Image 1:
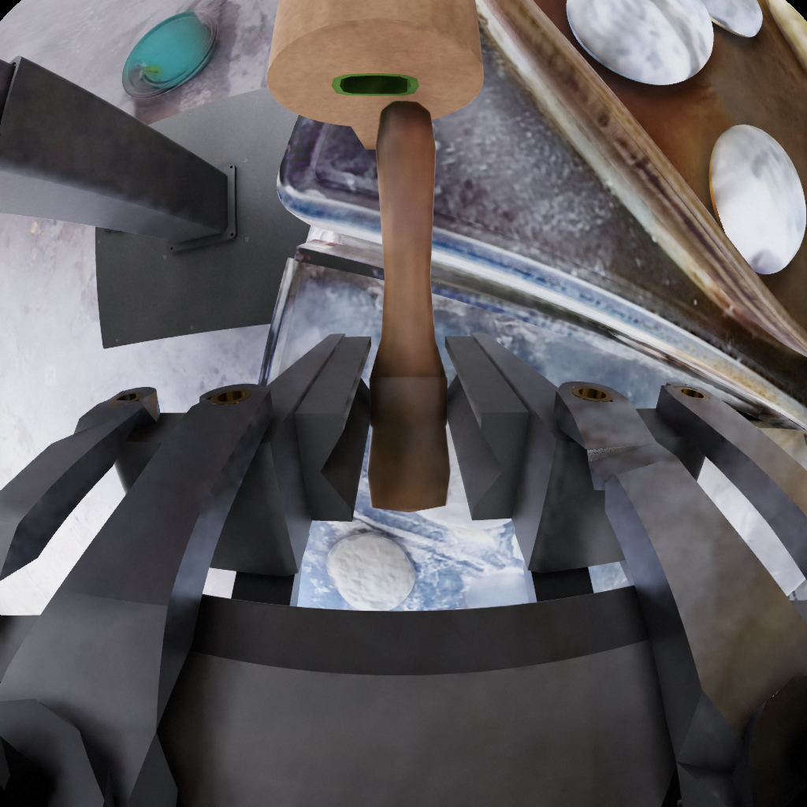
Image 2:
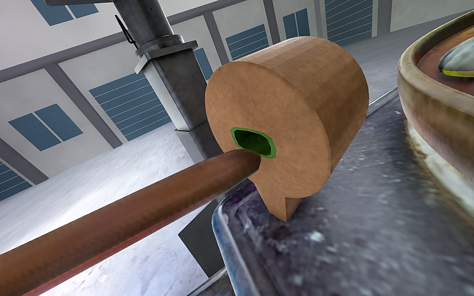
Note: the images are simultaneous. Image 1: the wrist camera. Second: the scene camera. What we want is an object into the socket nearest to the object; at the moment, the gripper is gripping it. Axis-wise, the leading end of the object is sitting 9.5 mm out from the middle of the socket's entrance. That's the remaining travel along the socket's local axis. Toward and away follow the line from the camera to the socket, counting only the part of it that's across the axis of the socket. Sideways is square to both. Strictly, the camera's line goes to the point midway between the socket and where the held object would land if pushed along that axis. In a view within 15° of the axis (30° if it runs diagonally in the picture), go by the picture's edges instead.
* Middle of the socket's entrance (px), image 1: (375,85)
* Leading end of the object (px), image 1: (405,103)
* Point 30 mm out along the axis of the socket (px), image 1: (374,153)
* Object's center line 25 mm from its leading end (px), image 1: (406,155)
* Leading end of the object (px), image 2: (253,154)
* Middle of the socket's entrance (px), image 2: (251,142)
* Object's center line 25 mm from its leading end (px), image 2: (205,178)
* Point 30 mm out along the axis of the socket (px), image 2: (207,177)
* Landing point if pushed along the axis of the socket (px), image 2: (266,143)
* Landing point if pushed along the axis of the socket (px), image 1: (405,83)

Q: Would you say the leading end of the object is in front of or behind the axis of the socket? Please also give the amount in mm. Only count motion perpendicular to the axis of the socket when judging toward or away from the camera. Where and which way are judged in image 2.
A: In front, 9 mm

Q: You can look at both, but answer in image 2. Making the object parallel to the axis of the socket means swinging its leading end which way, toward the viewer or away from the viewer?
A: Toward

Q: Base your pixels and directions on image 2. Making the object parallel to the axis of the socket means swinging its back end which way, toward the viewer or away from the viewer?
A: Away

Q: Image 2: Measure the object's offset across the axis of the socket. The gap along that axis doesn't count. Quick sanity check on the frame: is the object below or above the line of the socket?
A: Below

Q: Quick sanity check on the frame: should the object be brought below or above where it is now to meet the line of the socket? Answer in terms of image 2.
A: Above

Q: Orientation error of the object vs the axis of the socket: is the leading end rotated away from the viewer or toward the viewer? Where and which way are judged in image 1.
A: Away

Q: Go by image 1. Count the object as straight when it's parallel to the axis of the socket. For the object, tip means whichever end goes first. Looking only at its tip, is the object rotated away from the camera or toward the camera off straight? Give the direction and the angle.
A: Away from the camera, 14.3°
